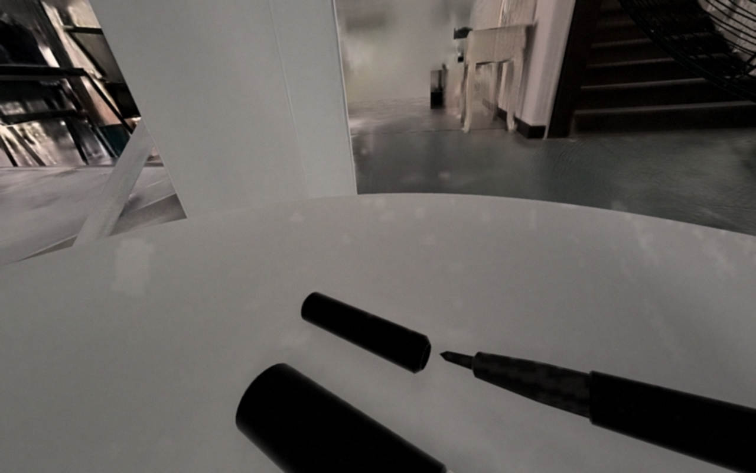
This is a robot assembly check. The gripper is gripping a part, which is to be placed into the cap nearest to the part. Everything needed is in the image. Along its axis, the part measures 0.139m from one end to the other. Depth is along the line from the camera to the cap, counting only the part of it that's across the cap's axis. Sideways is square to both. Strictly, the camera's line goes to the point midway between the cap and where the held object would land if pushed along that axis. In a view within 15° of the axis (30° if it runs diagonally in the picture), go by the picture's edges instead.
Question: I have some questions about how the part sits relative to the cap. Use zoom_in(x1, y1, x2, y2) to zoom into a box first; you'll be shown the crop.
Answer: zoom_in(350, 273, 550, 473)
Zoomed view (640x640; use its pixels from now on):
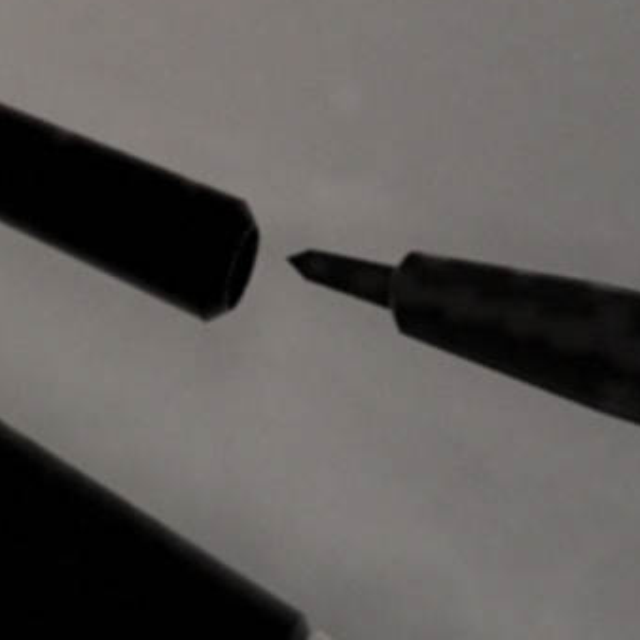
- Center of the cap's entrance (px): (242, 267)
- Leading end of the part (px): (285, 258)
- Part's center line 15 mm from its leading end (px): (478, 312)
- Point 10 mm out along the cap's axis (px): (363, 321)
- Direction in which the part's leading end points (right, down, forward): [-0.79, 0.00, 0.61]
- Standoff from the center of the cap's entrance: 3.0 mm
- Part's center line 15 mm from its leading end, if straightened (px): (479, 340)
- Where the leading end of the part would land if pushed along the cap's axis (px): (252, 243)

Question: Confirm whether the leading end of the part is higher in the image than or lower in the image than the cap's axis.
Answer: Higher

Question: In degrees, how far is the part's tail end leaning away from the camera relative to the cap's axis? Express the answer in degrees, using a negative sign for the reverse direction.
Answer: -12

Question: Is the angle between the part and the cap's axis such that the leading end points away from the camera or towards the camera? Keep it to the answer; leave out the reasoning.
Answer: Away

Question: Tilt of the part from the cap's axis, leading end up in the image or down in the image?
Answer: Down
